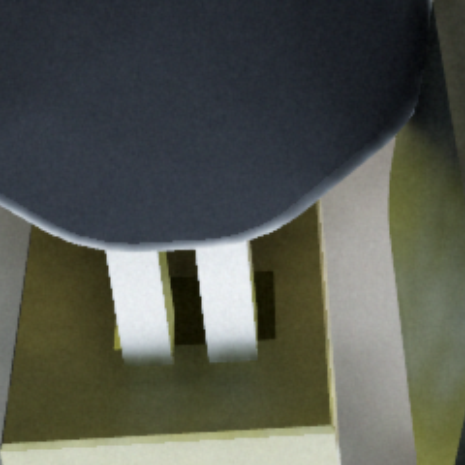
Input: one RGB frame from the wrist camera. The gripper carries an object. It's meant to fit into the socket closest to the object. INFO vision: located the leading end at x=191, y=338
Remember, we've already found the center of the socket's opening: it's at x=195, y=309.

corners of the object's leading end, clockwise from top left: x=127, y=317, x=256, y=310, x=257, y=360, x=124, y=367
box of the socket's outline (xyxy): [113, 270, 275, 349]
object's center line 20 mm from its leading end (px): x=167, y=149
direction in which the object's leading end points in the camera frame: [0.13, 0.80, 0.59]
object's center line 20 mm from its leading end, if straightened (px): x=162, y=149
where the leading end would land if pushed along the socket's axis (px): x=192, y=348
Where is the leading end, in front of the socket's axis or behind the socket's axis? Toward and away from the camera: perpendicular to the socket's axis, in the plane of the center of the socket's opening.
in front
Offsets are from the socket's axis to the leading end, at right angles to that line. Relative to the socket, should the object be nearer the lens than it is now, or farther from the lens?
Farther
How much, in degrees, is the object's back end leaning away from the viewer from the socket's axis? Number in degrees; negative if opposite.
0
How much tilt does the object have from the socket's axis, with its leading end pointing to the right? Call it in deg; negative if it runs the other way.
-1
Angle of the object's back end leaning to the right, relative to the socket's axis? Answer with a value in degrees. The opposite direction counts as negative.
1
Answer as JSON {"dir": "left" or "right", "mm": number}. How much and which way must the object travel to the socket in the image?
{"dir": "right", "mm": 0.7}
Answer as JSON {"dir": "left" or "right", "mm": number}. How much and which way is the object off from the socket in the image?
{"dir": "left", "mm": 0.7}
